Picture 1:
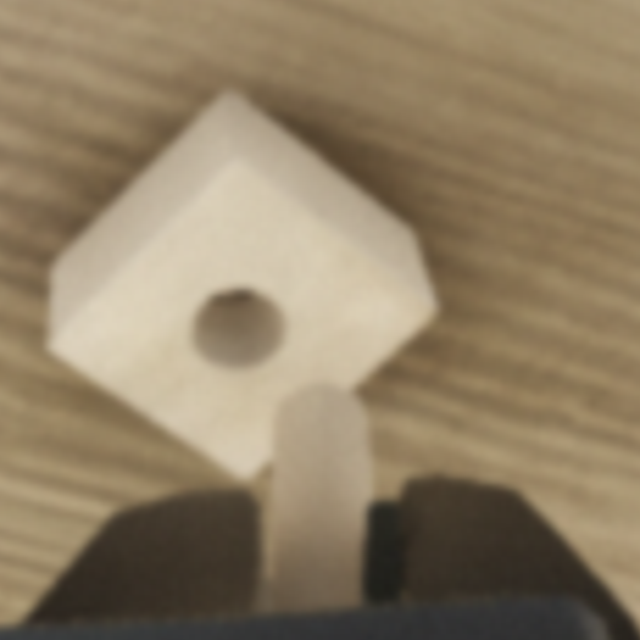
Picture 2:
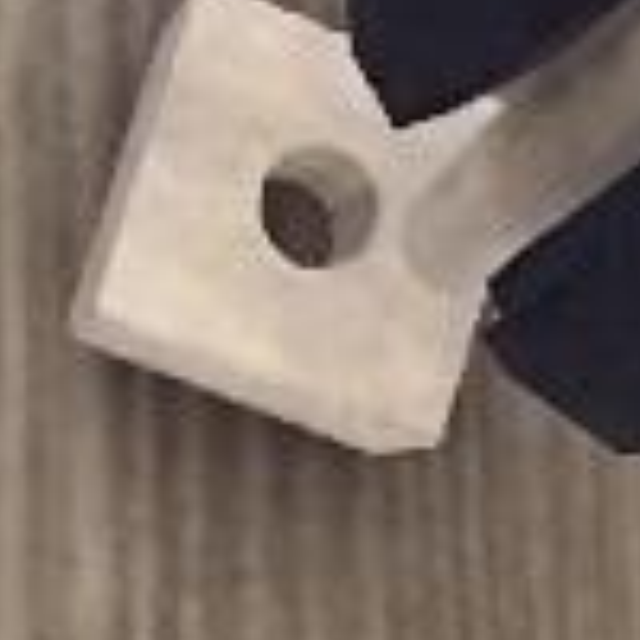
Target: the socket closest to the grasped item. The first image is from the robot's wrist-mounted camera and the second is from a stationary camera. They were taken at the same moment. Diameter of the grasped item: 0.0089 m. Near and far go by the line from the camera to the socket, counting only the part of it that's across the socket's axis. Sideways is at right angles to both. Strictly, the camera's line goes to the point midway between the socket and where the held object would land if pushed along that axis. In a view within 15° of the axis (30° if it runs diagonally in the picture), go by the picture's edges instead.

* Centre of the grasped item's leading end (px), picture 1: x=320, y=417
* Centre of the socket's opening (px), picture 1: x=239, y=331
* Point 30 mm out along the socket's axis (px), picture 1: x=259, y=509
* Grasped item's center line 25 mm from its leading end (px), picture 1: x=323, y=591
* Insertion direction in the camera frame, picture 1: [-0.08, -0.40, 0.92]
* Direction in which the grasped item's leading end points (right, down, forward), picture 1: [0.01, -0.40, 0.92]
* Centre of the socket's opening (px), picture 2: x=320, y=207
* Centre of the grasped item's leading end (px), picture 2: x=457, y=237
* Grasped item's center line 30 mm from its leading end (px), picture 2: x=620, y=110
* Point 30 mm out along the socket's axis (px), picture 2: x=444, y=129
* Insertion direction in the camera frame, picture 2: [-0.24, 0.05, 0.97]
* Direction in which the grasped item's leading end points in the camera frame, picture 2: [-0.20, 0.13, 0.97]
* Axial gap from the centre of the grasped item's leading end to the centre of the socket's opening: 19.2 mm
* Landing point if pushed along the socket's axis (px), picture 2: x=377, y=272
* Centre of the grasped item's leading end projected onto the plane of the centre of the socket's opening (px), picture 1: x=301, y=311
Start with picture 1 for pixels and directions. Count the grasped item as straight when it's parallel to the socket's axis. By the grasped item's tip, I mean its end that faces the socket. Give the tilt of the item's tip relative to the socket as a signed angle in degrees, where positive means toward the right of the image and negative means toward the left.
+5°
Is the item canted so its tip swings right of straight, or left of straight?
Right
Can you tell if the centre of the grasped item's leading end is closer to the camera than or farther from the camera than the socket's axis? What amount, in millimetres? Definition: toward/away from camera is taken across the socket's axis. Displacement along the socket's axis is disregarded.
Closer, 1.4 mm
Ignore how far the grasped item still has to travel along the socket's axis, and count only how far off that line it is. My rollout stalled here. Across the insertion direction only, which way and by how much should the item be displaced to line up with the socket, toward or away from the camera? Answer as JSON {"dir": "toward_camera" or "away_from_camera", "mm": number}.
{"dir": "away_from_camera", "mm": 1.4}
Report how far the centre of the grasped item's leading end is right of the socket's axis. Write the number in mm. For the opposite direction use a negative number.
6.8
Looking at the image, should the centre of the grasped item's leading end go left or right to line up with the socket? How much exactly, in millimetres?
Left, 6.8 mm
